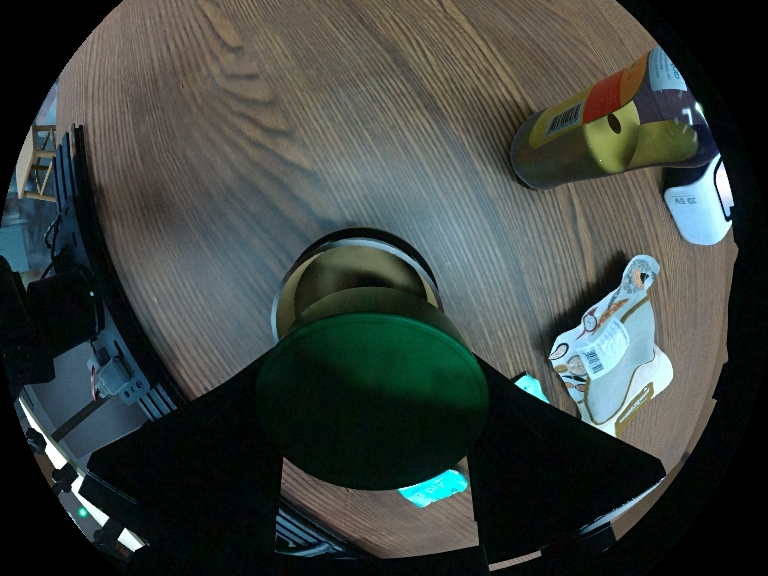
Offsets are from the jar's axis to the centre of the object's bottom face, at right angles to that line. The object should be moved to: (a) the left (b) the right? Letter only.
a
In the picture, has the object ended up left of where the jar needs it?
No
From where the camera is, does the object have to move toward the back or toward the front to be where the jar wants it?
front
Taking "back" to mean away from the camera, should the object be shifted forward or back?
forward
